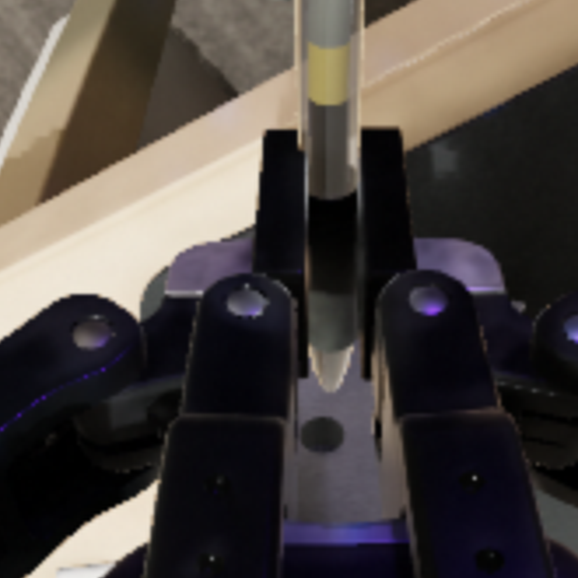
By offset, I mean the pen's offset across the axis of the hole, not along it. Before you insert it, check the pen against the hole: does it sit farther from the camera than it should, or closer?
Farther

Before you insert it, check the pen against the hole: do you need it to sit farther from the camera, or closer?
Closer

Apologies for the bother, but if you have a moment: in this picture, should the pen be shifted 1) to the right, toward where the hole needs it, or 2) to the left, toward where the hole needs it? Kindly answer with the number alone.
2

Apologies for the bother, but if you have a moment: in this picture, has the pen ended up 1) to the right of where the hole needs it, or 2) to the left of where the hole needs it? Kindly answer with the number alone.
1

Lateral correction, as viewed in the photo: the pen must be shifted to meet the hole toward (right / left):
Left
